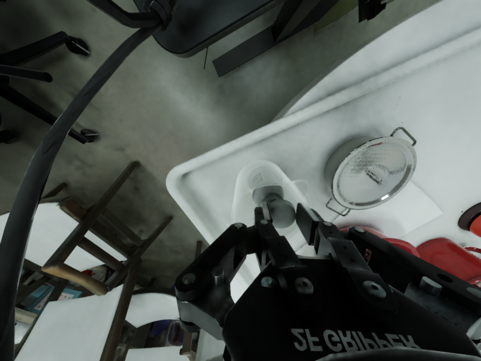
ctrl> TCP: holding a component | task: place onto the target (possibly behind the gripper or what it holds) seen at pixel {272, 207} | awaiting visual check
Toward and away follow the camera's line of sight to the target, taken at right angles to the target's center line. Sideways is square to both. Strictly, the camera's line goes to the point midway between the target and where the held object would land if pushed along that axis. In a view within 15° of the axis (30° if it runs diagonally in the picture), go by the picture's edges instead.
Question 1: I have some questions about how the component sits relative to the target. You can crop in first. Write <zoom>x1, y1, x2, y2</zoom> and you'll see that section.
<zoom>240, 160, 340, 260</zoom>
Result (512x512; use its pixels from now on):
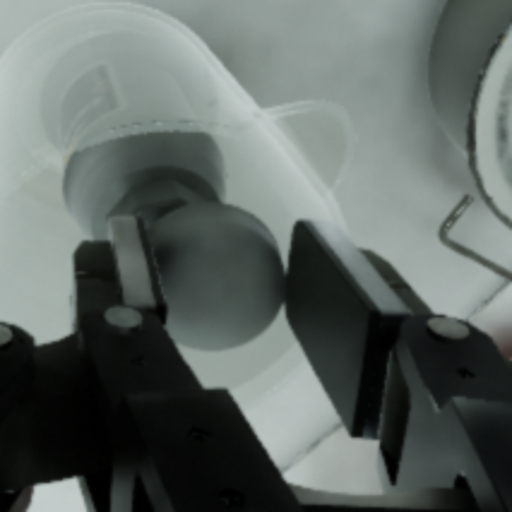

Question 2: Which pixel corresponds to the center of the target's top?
(163, 243)

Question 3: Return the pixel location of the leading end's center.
(206, 270)

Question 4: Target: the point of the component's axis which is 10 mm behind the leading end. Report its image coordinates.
(216, 295)

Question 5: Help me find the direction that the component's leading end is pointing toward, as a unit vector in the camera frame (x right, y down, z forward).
[0.04, -0.30, 0.95]

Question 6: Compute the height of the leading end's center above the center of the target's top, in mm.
15

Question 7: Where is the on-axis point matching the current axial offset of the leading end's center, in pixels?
(178, 287)

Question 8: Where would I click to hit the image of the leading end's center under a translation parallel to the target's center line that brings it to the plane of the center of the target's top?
(189, 227)

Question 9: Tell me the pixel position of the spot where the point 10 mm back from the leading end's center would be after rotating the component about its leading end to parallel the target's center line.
(219, 303)

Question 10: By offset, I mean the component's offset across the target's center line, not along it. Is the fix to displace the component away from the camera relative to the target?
Yes

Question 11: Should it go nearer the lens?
No

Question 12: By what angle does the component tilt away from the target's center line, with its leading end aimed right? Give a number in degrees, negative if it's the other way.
0.1

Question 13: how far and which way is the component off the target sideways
6 mm right

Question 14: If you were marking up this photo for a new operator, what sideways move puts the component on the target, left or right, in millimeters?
Left, 6 mm

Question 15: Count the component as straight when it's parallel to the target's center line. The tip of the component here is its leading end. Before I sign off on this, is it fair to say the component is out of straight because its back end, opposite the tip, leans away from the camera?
No

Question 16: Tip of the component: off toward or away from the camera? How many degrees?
Away, 11.0°
